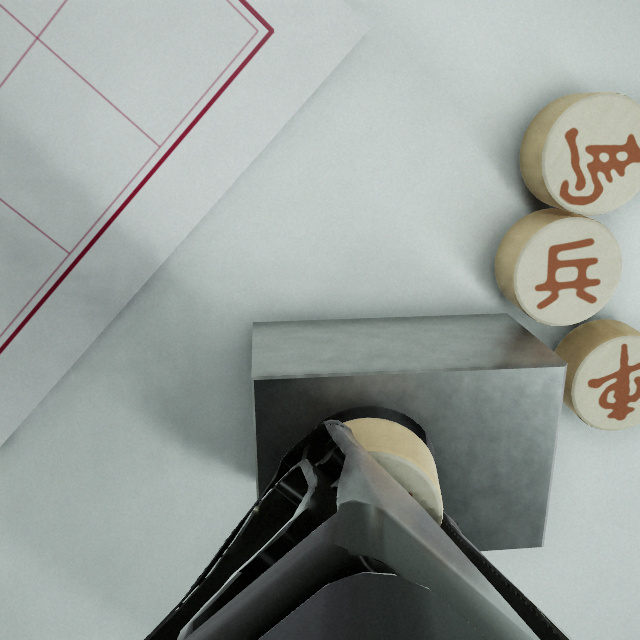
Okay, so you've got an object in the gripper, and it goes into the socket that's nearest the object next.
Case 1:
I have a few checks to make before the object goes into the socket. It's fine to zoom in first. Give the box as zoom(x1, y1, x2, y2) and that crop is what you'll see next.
zoom(220, 320, 530, 630)
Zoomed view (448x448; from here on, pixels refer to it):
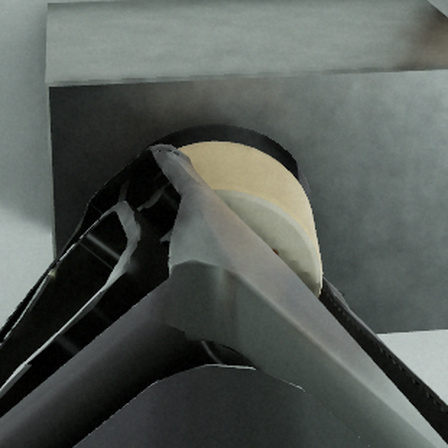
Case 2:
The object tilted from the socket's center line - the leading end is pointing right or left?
right
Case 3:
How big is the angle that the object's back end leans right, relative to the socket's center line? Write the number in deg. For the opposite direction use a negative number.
-9
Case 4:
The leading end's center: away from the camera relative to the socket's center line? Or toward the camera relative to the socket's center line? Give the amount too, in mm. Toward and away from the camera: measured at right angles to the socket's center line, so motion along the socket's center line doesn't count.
toward, 3 mm
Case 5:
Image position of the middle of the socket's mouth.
(209, 219)
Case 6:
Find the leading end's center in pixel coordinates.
(217, 221)
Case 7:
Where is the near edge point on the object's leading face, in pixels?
(193, 139)
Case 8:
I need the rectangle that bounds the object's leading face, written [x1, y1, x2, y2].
[123, 138, 311, 299]
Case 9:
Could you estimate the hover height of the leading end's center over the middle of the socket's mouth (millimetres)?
5 mm
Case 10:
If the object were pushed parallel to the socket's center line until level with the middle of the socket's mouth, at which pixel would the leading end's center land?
(211, 201)
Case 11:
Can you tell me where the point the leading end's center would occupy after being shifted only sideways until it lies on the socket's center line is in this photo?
(215, 240)
